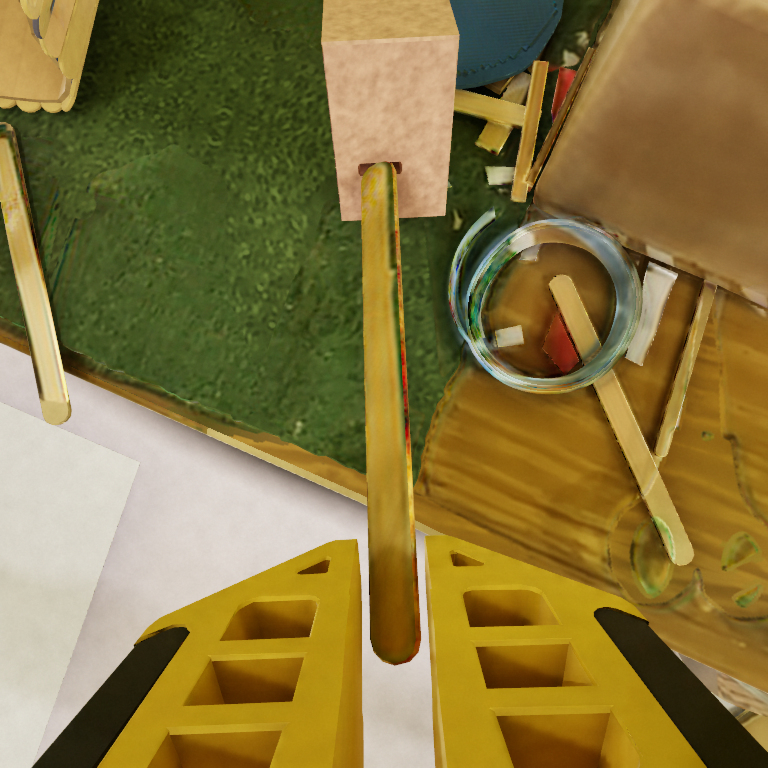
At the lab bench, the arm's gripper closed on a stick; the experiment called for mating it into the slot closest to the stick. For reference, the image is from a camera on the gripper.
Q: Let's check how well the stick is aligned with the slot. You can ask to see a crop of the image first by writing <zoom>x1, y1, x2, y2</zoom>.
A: <zoom>280, 70, 470, 260</zoom>
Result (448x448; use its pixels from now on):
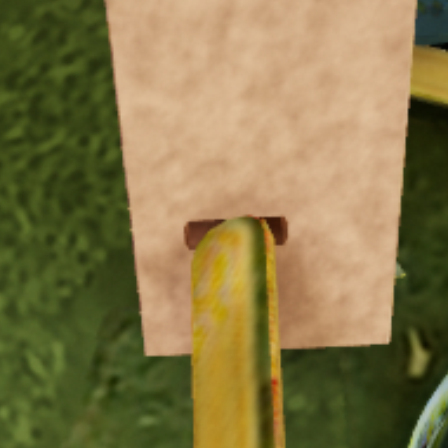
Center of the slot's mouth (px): (236, 233)
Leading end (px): (230, 222)
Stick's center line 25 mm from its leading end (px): (237, 412)
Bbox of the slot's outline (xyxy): [183, 216, 287, 249]
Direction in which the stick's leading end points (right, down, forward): [-0.03, -0.93, 0.38]
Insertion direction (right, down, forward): [-0.04, -0.82, 0.58]
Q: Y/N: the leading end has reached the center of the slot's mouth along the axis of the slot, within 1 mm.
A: Yes
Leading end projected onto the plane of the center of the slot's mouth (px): (230, 220)
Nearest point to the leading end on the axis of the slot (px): (236, 234)
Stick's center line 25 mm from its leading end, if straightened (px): (240, 370)
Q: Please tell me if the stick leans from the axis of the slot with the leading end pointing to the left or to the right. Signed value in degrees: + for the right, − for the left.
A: 1.4
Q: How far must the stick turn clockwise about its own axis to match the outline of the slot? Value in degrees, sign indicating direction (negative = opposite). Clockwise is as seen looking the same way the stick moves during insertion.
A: 26.8
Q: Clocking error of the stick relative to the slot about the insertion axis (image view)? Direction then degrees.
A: CCW 26.8 deg
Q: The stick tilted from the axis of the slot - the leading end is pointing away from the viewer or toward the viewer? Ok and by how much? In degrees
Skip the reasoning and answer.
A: Toward, 13.1 degrees
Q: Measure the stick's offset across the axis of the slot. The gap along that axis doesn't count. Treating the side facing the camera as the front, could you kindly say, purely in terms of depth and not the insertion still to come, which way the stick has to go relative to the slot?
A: Toward the back
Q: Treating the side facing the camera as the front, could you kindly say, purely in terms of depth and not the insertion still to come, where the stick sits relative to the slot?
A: In front of it
